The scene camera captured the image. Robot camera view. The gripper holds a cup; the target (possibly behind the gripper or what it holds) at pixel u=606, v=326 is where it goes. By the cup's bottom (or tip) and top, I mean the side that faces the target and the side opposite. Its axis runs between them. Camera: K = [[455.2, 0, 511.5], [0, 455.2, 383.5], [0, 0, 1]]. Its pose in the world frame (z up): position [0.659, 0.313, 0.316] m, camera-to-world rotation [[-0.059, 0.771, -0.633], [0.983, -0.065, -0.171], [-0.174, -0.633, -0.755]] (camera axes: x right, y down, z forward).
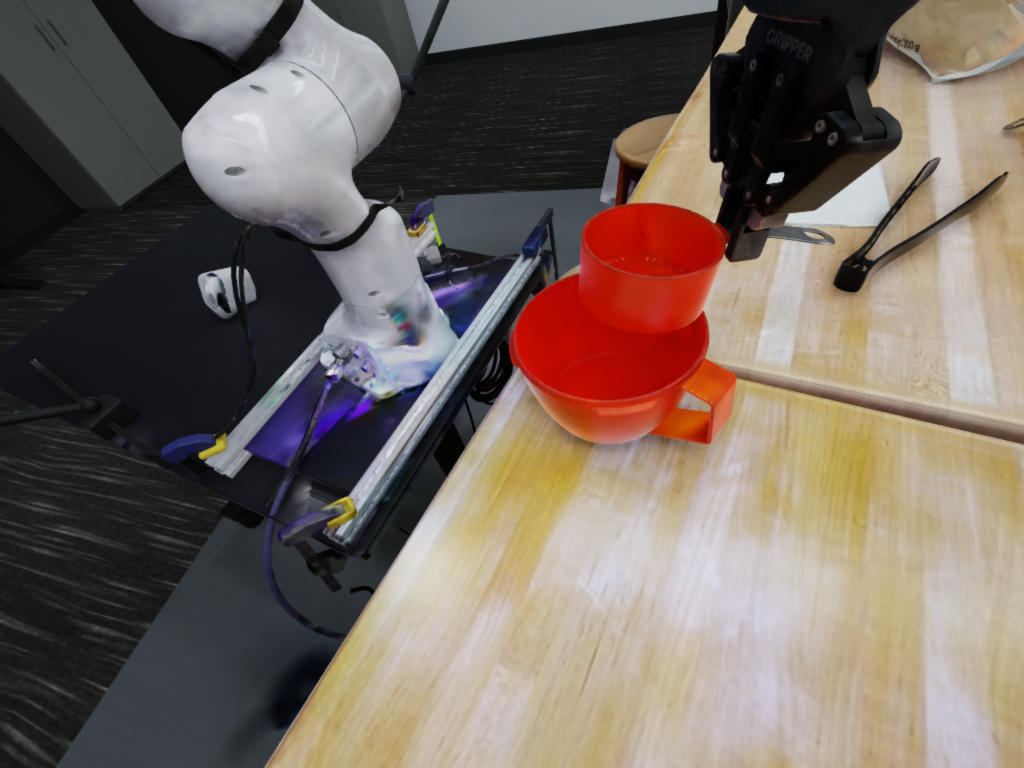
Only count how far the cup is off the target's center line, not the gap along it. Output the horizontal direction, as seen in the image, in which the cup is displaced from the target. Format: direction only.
right

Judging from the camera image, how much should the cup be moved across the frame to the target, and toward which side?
23 mm toward the left

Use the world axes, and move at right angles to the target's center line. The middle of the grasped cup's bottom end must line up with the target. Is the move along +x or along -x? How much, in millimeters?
+x, 13 mm

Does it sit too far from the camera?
Yes.

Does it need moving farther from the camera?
No.

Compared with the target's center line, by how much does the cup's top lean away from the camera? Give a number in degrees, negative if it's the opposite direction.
+3

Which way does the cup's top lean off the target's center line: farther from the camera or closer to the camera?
Farther

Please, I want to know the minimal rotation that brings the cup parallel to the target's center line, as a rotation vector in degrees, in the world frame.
[7, 2, 0]

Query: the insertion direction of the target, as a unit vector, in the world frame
[0.00, 0.00, -1.00]

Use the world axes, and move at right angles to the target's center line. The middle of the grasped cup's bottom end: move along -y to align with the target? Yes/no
Yes

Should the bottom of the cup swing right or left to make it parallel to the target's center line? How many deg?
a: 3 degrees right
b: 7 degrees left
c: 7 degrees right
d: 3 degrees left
c

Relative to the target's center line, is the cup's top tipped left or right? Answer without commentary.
Right

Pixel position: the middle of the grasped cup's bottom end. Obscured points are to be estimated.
(640, 293)

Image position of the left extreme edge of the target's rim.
(516, 327)

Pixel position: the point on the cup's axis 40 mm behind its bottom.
(650, 242)

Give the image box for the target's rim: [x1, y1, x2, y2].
[516, 269, 705, 399]

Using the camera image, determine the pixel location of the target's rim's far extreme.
(609, 269)

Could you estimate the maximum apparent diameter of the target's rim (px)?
190 px

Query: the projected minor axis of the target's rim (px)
130 px

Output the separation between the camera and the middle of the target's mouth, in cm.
33.8 cm

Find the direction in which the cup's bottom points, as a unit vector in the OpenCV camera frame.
[0.05, 0.66, 0.75]

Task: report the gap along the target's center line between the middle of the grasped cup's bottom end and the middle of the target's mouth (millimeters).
17 mm

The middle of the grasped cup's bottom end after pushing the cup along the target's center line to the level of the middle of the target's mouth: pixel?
(639, 311)
